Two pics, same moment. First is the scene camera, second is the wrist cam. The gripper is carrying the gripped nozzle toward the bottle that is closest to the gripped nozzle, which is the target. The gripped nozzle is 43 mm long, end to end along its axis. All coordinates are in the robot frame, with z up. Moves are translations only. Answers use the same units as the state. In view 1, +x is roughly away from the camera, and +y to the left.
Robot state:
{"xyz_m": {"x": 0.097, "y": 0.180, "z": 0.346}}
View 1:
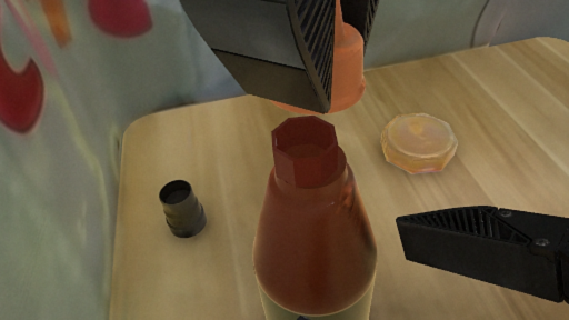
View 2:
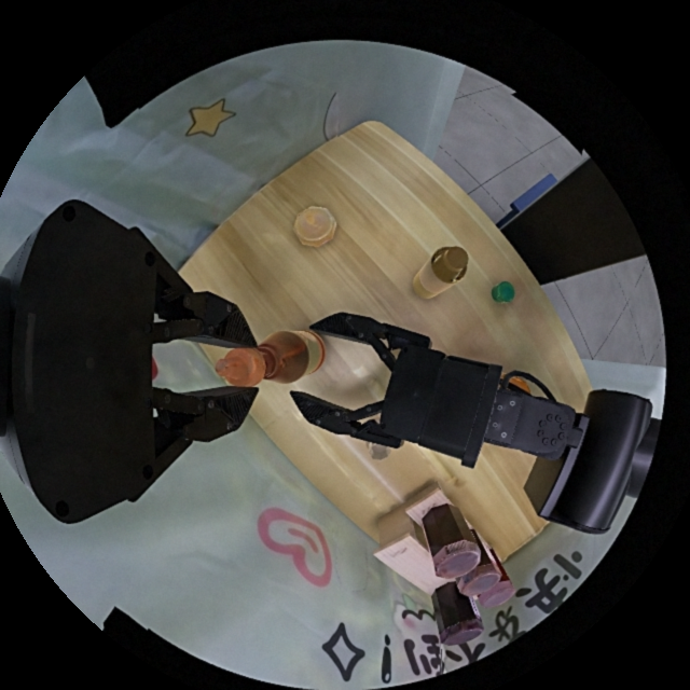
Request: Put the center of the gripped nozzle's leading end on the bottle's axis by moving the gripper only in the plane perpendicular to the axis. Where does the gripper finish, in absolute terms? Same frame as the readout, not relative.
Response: {"x": 0.097, "y": 0.184, "z": 0.346}
